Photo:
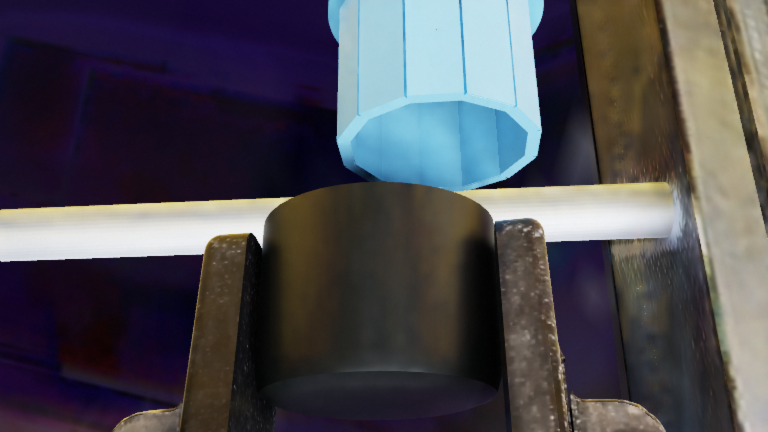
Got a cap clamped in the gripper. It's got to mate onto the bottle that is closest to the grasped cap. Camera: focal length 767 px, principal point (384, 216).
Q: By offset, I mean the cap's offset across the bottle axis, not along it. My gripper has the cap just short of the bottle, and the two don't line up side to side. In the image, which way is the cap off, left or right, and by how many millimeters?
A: Left, 9.9 mm
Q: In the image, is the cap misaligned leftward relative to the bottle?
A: Yes
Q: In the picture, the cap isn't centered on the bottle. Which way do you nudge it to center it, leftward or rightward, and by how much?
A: Rightward, 9.9 mm
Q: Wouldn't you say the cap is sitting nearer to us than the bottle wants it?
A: No
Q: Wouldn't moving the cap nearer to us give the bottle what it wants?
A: Yes
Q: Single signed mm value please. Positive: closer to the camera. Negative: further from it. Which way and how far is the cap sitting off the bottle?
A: -10.1
